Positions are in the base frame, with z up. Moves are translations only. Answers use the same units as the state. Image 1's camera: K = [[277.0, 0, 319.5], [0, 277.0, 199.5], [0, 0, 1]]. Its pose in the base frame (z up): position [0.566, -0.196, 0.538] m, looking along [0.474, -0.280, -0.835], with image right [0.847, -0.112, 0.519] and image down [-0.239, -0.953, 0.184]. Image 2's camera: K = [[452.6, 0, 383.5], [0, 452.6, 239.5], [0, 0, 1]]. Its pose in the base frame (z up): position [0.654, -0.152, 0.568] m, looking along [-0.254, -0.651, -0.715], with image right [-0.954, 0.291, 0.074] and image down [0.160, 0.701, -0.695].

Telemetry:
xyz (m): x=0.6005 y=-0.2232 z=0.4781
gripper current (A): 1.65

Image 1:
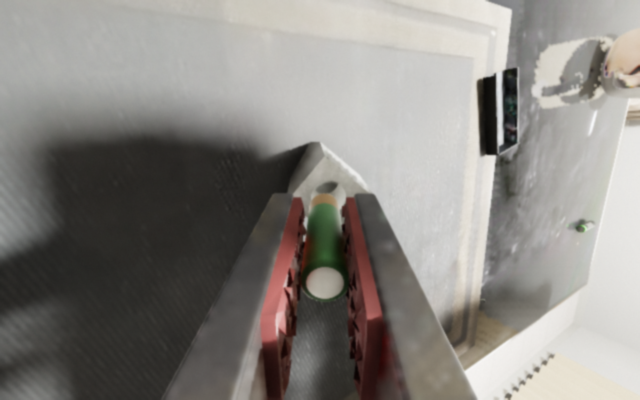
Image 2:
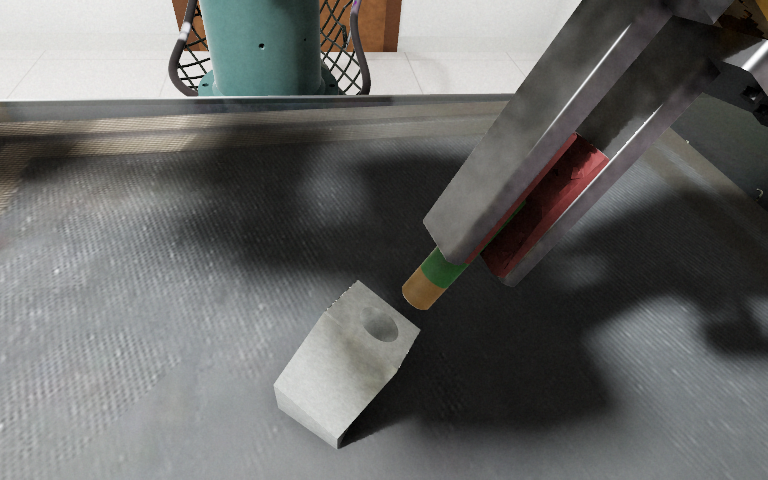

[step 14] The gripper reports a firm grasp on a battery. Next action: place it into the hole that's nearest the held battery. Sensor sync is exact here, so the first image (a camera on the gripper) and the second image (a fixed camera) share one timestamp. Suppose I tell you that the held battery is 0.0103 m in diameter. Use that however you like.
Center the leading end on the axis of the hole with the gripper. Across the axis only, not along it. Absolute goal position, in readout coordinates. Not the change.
x=0.6027 y=-0.2255 z=0.4792
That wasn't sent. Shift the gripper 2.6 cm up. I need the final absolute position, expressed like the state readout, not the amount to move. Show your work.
Now at x=0.6005 y=-0.2232 z=0.4781
Move by x=0.0000 y=0.0000 z=0.0260
x: 0.6005 + 0.0000 = 0.6005
y: -0.2232 + 0.0000 = -0.2232
z: 0.4781 + 0.0260 = 0.5041
=> x=0.6005 y=-0.2232 z=0.5041
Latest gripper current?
1.65 A
